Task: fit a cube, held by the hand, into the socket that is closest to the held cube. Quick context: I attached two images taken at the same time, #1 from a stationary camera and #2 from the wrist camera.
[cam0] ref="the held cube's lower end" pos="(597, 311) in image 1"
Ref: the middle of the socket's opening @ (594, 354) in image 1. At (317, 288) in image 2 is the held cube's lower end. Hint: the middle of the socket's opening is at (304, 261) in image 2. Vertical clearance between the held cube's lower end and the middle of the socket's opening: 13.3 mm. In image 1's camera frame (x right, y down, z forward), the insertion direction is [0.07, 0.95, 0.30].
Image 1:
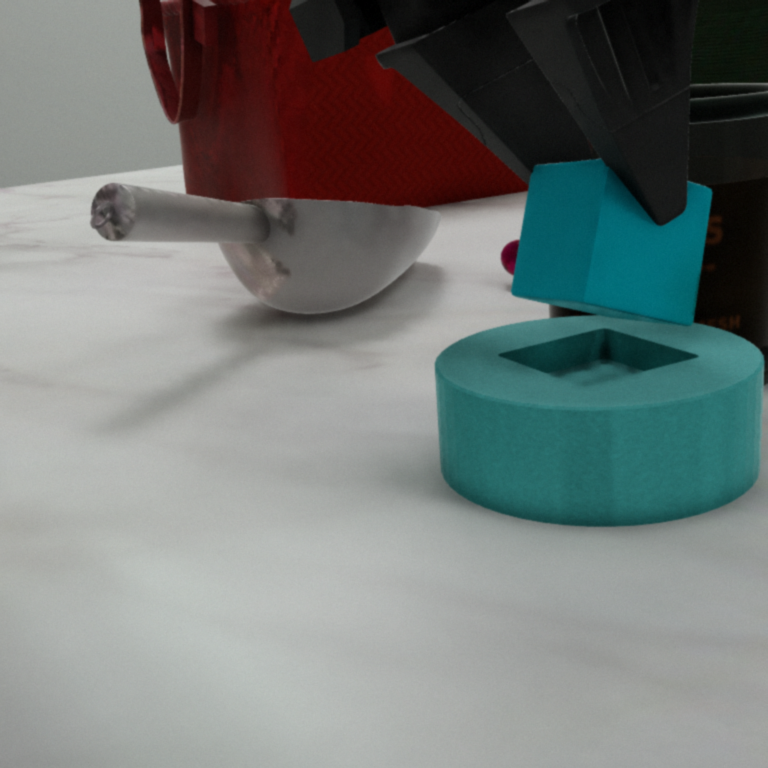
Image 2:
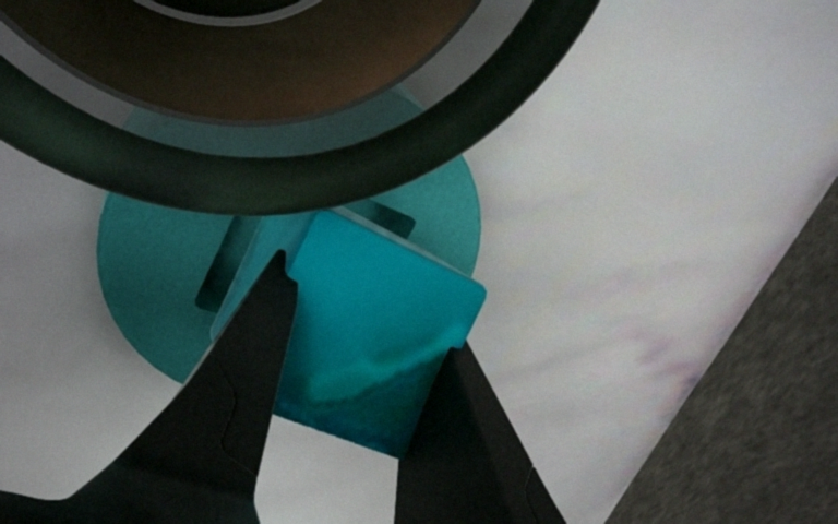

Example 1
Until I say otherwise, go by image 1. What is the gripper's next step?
Tilt the cube's back end 12 degrees left and 17 degrees toward the camera, pivoting on its leading end. Turn it 4 degrees counterclockwise, as seen from its back end. Then slide it straight in.
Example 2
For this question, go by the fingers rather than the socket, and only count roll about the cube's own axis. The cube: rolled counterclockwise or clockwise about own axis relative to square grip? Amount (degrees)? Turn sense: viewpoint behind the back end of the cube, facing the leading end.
Clockwise, 2 degrees
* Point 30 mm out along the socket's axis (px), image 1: (593, 254)
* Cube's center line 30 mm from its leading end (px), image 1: (617, 208)
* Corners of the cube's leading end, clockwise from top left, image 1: (505, 295), (582, 303), (694, 327), (610, 317)
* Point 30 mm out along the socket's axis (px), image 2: (327, 332)
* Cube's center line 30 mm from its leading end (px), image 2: (354, 320)
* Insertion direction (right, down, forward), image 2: [-0.30, -0.51, 0.81]
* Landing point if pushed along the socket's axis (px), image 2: (308, 259)
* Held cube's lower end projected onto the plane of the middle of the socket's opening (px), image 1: (597, 354)
